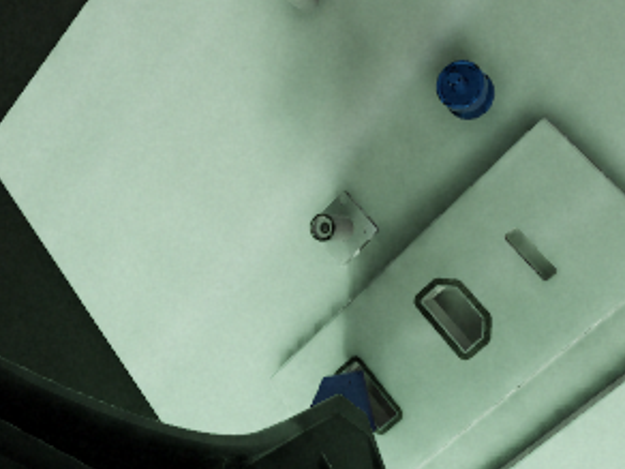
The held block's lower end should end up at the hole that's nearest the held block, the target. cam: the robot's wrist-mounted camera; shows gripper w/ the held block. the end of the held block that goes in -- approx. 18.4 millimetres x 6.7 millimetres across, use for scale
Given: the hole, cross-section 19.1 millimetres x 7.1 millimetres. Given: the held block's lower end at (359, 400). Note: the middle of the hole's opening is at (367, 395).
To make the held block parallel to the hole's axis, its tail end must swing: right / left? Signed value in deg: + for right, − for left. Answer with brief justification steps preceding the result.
Leading end at (359, 400)
10 mm back along its center line: (347, 410)
If it were straight, that would be at (346, 409)
The difference has a component of 1.4 px right
At about 3.24 px/mm, that's 1.4 / 3.24 = 0.4 mm
Its tail end leans asin(0.4 / 10) = 2° that way, so its leading end points left
Answer: -2

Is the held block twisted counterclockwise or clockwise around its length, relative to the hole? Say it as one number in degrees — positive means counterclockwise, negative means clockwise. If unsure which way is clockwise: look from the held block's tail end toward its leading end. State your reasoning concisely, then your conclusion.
Across its leading end, its midline runs from (352, 370) to (365, 430)
Matched to the hole, that would run from (339, 377) to (379, 425)
So it's rolled about 30° clockwise
Answer: -30

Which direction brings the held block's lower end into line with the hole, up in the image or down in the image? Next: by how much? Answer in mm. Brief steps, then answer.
Leading end at (359, 400), hole at (367, 395)
Gap along the axis ≈ 1.3 mm
Pushed straight in, it lands at (360, 399)
Its miss has a component of 5.4 px down in the image
Scale that way ≈ 3.31 px/mm
Offset = 5.4 / 3.31 = 1.6 mm
Answer: Up, 1.6 mm

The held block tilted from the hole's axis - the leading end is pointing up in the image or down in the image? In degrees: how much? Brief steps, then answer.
Leading end at (359, 400)
10 mm back along its center line: (347, 410)
If it were straight, that would be at (346, 409)
The difference has a component of 1.4 px down in the image
At about 3.5 px/mm, that's 1.4 / 3.5 = 0.4 mm
Its tail end leans asin(0.4 / 10) = 2° that way, so its leading end points up in the image
Answer: Up, 2°

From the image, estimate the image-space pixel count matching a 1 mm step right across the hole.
3.1

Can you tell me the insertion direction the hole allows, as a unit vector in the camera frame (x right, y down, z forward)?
[0.38, 0.00, 0.92]

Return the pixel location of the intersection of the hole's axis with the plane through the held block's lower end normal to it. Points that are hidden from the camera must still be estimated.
(365, 396)

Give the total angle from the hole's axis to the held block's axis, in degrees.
3°
